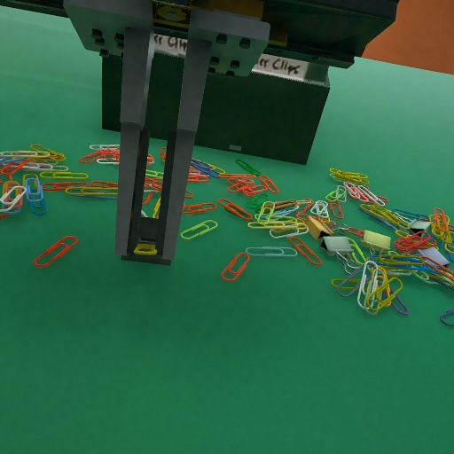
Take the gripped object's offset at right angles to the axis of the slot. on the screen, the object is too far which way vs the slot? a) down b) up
a
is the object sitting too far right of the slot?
no
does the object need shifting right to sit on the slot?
yes
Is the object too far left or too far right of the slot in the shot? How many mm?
Left, 0.8 mm
